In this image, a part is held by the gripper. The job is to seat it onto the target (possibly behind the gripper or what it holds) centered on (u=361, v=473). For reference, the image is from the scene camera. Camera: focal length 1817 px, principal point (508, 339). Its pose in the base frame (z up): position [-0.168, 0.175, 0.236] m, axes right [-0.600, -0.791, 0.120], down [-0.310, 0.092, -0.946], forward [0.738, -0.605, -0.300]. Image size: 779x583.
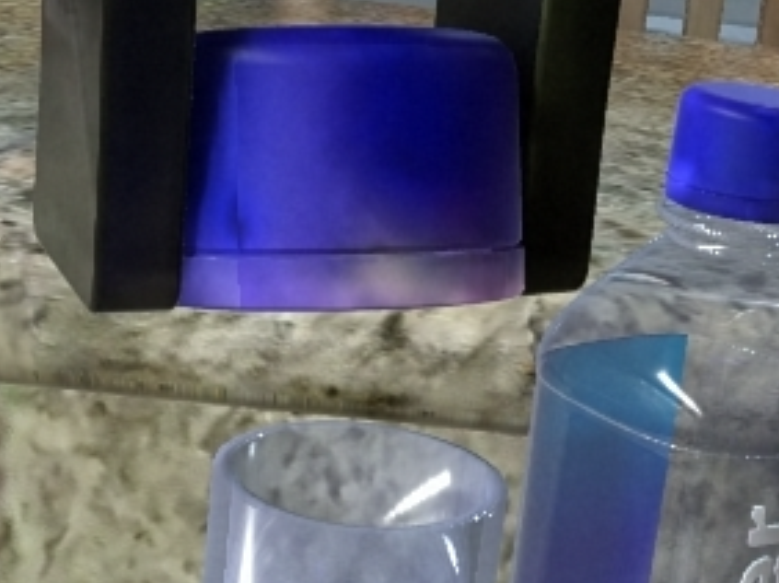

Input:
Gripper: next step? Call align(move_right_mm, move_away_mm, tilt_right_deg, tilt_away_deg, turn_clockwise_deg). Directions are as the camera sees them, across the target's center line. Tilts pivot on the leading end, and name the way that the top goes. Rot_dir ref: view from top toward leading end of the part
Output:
align(3.4, -1.4, 7, -12, 0)

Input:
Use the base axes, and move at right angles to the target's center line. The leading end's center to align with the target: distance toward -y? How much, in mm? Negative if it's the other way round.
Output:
2.0

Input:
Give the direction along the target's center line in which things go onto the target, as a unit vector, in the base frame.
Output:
[0.00, 0.00, -1.00]

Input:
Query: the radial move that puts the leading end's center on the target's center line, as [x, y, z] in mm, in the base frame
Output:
[-3.1, -2.0, 0.0]

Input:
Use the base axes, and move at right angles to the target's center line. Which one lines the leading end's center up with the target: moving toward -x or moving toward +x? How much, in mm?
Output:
-x, 3.1 mm
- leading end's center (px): (338, 296)
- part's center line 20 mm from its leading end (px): (334, 53)
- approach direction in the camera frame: [-0.12, 0.95, 0.30]
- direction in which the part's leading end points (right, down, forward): [0.01, 0.99, 0.10]
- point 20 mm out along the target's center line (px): (384, 247)
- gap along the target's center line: 15.1 mm
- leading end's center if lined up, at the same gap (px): (379, 305)
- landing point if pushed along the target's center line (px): (322, 463)
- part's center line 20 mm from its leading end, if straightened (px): (361, 58)
